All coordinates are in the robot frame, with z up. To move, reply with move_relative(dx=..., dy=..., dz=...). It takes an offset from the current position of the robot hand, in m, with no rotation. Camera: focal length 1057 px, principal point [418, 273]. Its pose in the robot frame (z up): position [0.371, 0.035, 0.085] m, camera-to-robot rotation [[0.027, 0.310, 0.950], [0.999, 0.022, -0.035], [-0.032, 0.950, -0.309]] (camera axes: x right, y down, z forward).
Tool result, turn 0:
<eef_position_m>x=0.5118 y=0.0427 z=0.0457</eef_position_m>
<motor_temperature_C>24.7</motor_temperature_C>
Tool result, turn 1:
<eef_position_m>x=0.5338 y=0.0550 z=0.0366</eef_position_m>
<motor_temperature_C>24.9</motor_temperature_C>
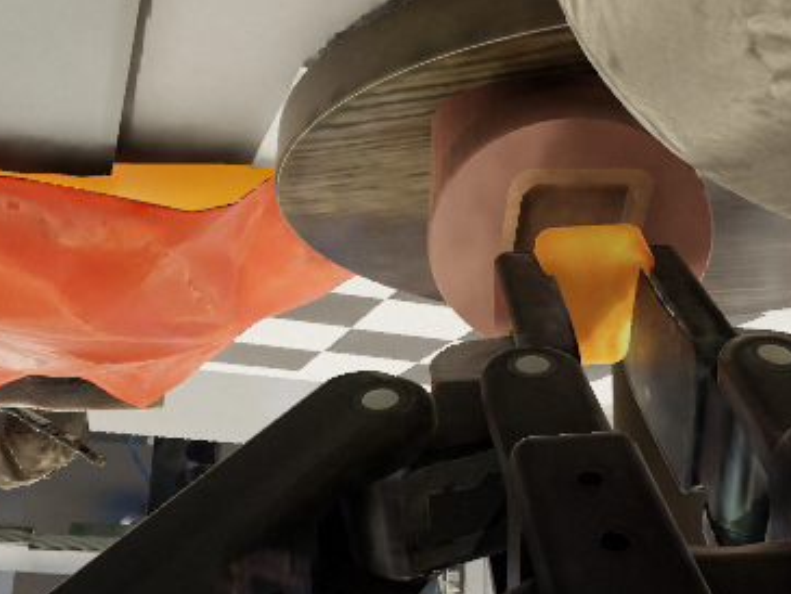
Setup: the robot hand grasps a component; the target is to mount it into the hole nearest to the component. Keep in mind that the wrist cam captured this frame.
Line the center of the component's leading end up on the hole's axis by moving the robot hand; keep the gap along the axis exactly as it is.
move_relative(dx=0.0004, dy=-0.0005, dz=0.0003)
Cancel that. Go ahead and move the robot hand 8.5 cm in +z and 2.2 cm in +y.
move_relative(dx=0.0000, dy=0.0220, dz=0.0850)
